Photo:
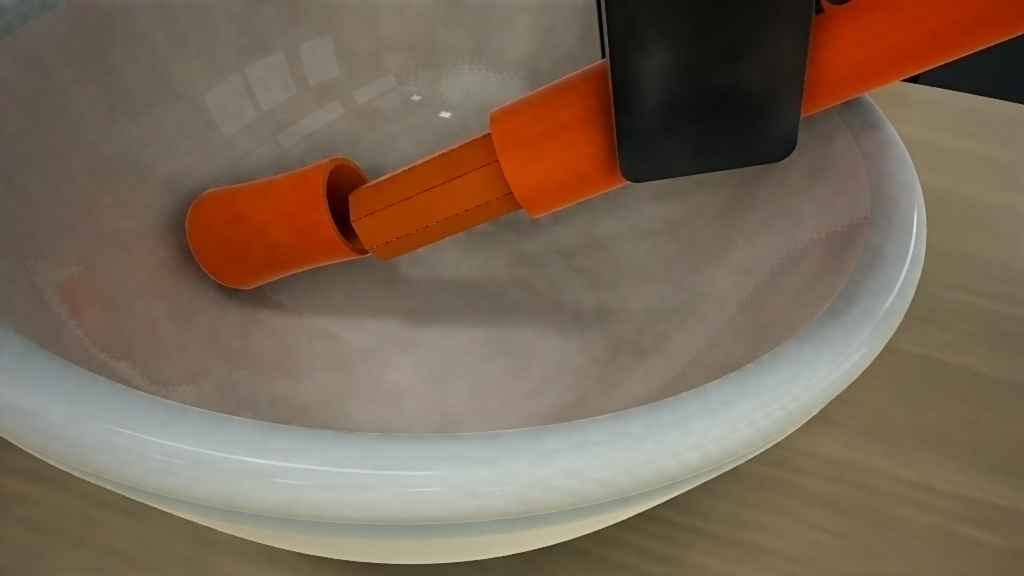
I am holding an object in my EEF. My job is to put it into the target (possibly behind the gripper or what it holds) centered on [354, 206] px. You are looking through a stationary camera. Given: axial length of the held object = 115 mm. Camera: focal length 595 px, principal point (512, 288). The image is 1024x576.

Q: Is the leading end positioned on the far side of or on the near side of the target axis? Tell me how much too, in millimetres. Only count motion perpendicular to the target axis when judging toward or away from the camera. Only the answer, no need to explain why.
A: 1.1 mm to the near side
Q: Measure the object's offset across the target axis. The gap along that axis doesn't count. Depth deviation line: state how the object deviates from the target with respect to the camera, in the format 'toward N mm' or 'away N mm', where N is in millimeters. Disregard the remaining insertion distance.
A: toward 1.1 mm
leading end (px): (373, 223)
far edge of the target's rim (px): (375, 201)
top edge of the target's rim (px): (340, 163)
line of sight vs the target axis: 59°
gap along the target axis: 3.2 mm
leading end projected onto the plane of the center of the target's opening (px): (357, 228)
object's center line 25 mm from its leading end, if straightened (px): (509, 188)
